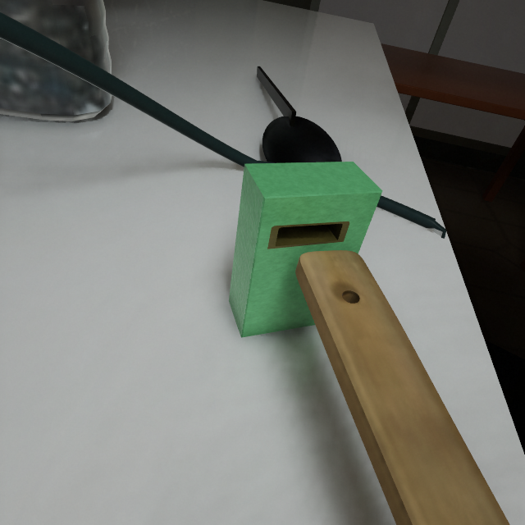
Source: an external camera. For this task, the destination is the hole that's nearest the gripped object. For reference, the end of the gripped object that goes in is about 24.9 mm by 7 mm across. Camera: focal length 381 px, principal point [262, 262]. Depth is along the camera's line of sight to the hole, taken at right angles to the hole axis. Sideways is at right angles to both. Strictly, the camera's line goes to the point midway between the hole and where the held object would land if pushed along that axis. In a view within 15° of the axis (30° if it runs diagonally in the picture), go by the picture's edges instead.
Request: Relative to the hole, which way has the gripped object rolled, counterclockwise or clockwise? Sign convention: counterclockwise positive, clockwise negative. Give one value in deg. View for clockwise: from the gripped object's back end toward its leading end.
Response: +1

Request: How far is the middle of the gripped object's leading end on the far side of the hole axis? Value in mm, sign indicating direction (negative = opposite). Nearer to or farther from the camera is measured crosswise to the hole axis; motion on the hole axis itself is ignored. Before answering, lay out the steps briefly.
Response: Leading end at [324, 256], hole at [309, 234]
Gap along the axis ≈ 9.0 mm
Pushed straight in, it lands at [315, 241]
Its miss has a component of 8.7 px away from the camera
Scale that way ≈ 1.8 px/mm
Offset = 8.7 / 1.8 = 4.8 mm
=> +4.8

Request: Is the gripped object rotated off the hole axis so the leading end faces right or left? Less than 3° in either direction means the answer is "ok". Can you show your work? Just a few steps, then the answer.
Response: Leading end at [324, 256]
50 mm back along its center line: [384, 379]
If it were straight, that would be at [400, 370]
The difference has a component of 18.2 px left
At about 3.59 px/mm, that's 18.2 / 3.59 = 5.1 mm
Its back end leans asin(5.1 / 50) = 6° that way, so its leading end points right
=> Right
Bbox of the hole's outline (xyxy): [275, 222, 343, 246]
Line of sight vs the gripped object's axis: 51°
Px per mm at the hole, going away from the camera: 1.8
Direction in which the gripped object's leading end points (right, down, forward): [-0.23, -0.71, 0.66]
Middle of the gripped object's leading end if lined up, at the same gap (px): [319, 249]
